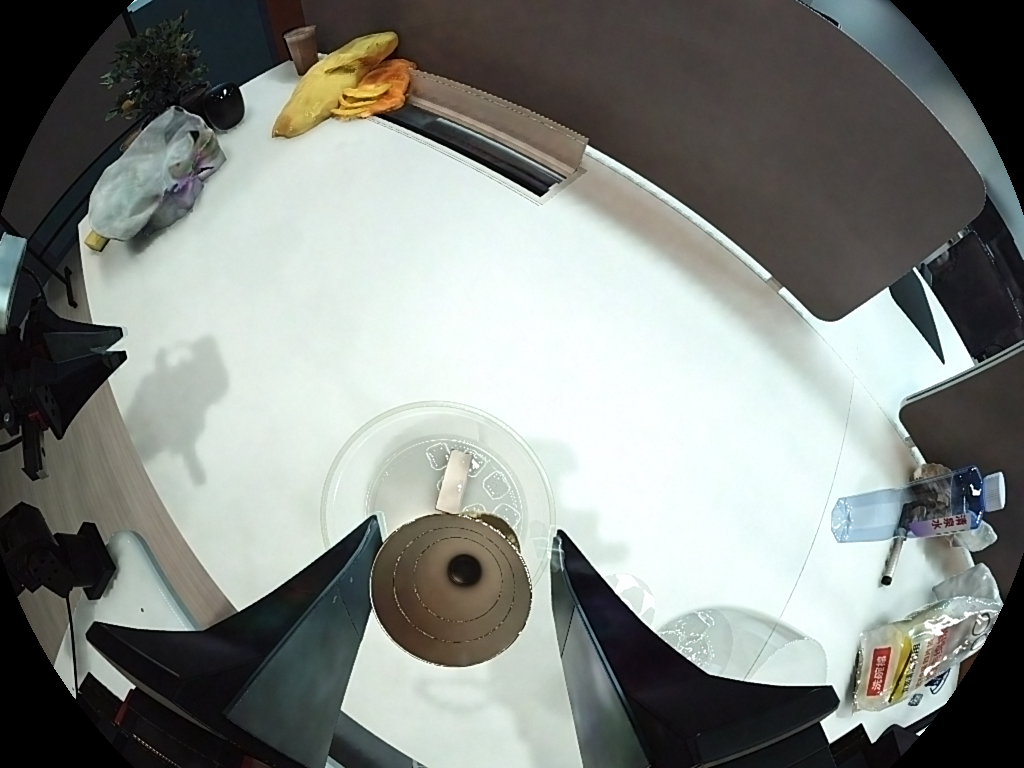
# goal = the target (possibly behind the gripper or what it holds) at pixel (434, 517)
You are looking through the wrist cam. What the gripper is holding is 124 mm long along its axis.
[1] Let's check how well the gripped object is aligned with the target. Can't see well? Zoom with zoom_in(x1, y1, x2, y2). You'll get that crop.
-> zoom_in(210, 318, 660, 768)
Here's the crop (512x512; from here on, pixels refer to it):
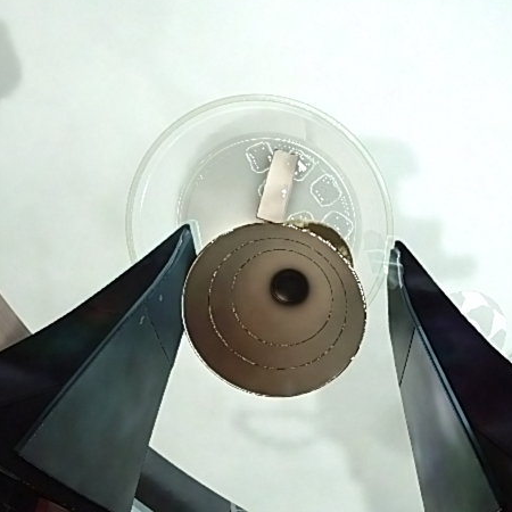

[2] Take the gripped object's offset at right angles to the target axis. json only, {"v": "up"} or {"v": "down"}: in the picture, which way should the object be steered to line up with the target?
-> {"v": "up"}

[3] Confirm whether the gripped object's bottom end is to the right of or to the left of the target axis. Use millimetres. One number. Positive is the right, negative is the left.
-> +26

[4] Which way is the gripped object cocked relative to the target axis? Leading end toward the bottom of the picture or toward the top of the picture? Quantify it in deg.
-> 1° down

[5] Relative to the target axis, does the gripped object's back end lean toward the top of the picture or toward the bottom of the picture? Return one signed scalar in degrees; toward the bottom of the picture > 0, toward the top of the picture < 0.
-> -1

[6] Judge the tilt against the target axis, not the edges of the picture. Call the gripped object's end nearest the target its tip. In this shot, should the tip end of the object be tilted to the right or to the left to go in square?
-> It should be tilted to the left.
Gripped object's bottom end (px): [302, 267]
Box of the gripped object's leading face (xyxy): [252, 218, 353, 316]
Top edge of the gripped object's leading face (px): [303, 218]
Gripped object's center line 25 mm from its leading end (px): [299, 272]
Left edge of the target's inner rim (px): [131, 216]
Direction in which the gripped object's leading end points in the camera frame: [-0.04, 0.36, 0.93]

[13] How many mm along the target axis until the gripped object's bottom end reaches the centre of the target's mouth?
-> Hard to tell when looking along the axis: about 0 to 23 mm. A side view would help.
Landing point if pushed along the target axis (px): [302, 265]
